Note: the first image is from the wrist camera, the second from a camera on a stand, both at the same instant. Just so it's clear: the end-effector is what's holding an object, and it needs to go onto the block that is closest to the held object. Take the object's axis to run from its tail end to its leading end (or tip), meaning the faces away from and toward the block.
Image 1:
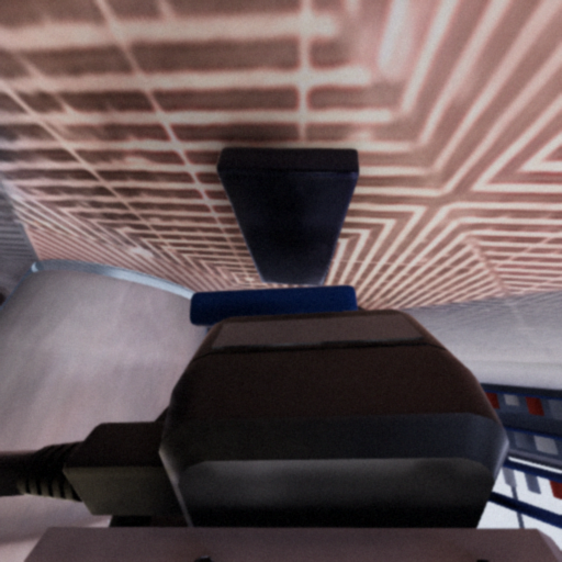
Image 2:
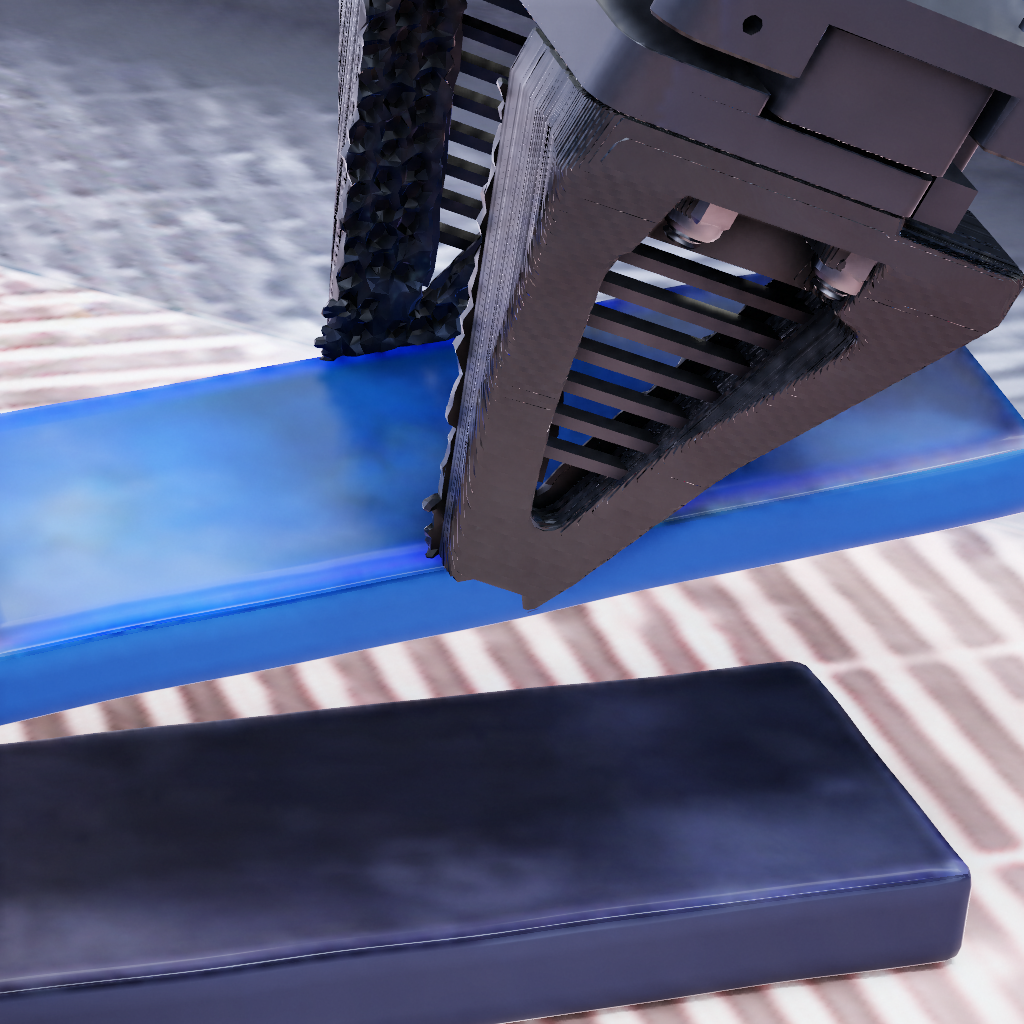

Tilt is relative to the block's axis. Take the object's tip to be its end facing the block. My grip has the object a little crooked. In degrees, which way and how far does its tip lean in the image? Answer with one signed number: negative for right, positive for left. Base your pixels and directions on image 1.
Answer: 8°

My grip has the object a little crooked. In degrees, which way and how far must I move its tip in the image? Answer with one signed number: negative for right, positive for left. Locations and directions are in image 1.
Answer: -8°

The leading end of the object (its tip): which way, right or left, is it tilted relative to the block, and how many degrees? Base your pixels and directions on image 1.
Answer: Left, 8°

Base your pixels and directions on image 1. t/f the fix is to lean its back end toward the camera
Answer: true

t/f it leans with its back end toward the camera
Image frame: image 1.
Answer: false

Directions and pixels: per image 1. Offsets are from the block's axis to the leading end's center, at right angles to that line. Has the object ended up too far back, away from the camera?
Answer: No

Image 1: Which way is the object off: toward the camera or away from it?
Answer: Toward the camera, 4.4 mm.

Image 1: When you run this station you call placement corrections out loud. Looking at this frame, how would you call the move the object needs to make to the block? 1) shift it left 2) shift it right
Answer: 2
